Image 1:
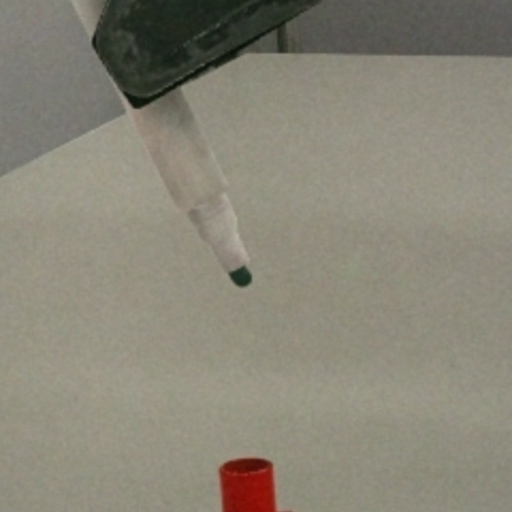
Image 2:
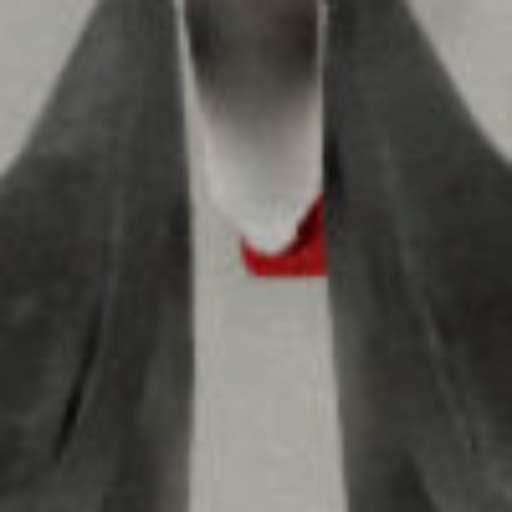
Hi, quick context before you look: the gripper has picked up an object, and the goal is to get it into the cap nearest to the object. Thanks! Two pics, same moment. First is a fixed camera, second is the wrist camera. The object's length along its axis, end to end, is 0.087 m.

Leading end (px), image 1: (246, 286)
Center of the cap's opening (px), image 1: (245, 465)
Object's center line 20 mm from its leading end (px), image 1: (191, 175)
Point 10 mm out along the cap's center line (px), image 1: (240, 407)
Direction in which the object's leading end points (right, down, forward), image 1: [0.44, 0.88, 0.16]
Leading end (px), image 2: (270, 243)
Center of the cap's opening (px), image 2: (284, 217)
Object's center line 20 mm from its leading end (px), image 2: (263, 156)
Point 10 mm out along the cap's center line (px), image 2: (277, 216)
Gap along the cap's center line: 30 mm
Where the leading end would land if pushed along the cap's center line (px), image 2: (292, 240)
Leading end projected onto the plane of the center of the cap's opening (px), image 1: (261, 463)
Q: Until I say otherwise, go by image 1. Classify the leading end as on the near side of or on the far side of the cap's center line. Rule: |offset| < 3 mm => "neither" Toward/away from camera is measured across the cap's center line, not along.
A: neither
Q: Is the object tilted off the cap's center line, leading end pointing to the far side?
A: No
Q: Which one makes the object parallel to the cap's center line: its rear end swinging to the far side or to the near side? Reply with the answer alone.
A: Near side
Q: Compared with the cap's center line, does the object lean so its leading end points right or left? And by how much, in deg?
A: 21 degrees right
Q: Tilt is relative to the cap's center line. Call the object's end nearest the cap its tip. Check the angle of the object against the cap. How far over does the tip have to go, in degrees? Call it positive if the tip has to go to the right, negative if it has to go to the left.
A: -21°
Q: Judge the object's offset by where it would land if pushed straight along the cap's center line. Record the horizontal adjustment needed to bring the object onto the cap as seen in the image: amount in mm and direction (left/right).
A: 3 mm left
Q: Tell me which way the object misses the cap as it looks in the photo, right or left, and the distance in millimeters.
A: Right, 3 millimeters
